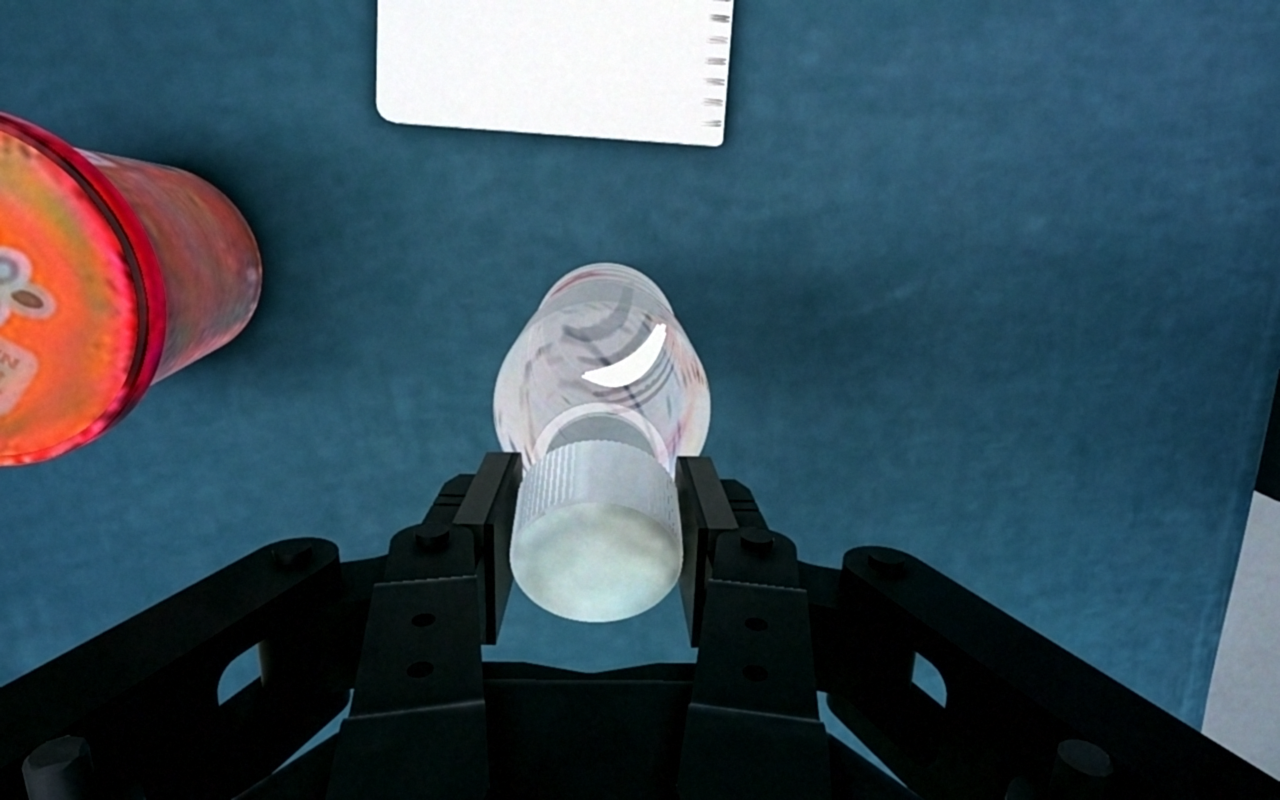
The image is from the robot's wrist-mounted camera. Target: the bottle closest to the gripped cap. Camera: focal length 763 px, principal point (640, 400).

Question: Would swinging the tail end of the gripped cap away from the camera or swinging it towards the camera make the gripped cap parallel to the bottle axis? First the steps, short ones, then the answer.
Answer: Leading end at (598, 503)
10 mm back along its center line: (597, 537)
If it were straight, that would be at (597, 523)
The difference has a component of 15.2 px away from the camera
At about 4.79 px/mm, that's 15.2 / 4.79 = 3.2 mm
Its tail end leans asin(3.2 / 10) = 19° that way, so its leading end points towards the camera
Answer: towards
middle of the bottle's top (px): (600, 470)
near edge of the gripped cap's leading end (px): (601, 438)
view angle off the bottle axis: 20°
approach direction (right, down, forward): [-0.04, -0.26, 0.97]
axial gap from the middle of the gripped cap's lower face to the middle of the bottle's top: 20.0 mm
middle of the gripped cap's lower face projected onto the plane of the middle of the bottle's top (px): (599, 469)
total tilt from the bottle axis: 19°
